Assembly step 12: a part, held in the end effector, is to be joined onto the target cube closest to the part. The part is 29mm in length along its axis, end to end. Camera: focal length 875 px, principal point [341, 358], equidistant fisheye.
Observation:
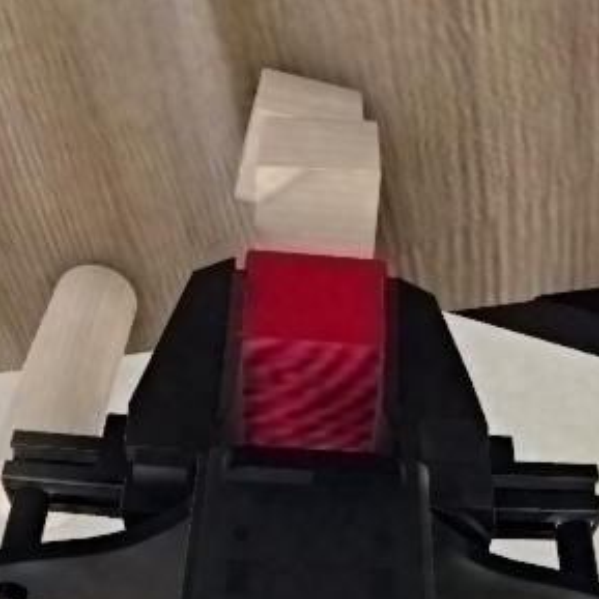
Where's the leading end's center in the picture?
[311, 313]

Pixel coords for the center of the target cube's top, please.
[315, 222]

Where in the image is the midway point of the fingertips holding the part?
[313, 313]

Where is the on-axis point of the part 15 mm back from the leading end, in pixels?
[309, 356]

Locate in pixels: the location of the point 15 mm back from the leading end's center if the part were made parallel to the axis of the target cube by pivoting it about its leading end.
[309, 360]

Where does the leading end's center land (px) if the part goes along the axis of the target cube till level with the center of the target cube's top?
[315, 222]

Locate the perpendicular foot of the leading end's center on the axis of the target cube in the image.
[311, 314]

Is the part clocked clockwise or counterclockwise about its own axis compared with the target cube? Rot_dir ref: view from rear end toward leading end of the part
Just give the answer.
clockwise

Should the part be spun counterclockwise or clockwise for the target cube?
Counterclockwise

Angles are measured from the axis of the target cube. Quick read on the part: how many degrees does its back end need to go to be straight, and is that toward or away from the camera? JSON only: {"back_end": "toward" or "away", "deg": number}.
{"back_end": "away", "deg": 4}

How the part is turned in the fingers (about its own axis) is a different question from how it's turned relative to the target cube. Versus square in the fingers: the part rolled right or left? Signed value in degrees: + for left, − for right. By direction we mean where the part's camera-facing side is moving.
-1
